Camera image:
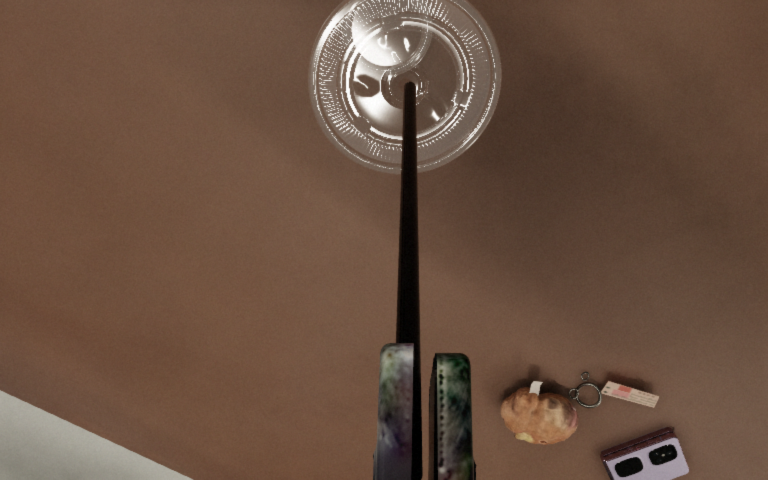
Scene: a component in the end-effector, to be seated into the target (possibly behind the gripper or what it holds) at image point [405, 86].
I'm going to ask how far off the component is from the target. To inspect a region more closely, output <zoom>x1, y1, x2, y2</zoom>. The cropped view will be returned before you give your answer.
<zoom>270, 0, 640, 370</zoom>
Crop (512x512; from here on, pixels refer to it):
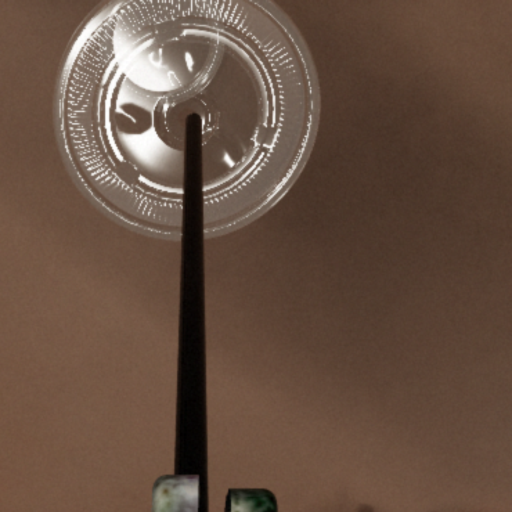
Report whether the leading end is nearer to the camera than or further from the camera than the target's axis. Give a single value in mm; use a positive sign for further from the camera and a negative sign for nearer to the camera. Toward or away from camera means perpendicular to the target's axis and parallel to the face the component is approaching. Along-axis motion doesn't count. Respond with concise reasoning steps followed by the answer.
Leading end at (193, 121), target at (187, 119)
Gap along the axis ≈ 26.3 mm
Pushed straight in, it lands at (186, 100)
Its miss has a component of 18.6 px nearer to the camera
Scale that way ≈ 2.66 px/mm
Offset = 18.6 / 2.66 = 7.0 mm
=> -7.0
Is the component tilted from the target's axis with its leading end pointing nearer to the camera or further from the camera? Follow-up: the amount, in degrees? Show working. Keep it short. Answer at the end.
Leading end at (193, 121)
50 mm back along its center line: (193, 181)
If it were straight, that would be at (211, 171)
The difference has a component of 4.3 px further from the camera
At about 3.26 px/mm, that's 4.3 / 3.26 = 1.3 mm
Its back end leans asin(1.3 / 50) = 1° that way, so its leading end points nearer to the camera
=> 1° nearer
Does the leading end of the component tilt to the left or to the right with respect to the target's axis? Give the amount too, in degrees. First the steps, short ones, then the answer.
Leading end at (193, 121)
50 mm back along its center line: (193, 181)
If it were straight, that would be at (211, 171)
The difference has a component of 20.5 px to the left
At about 3.48 px/mm, that's 20.5 / 3.48 = 5.9 mm
Its back end leans asin(5.9 / 50) = 7° that way, so its leading end points to the right
=> 7° right
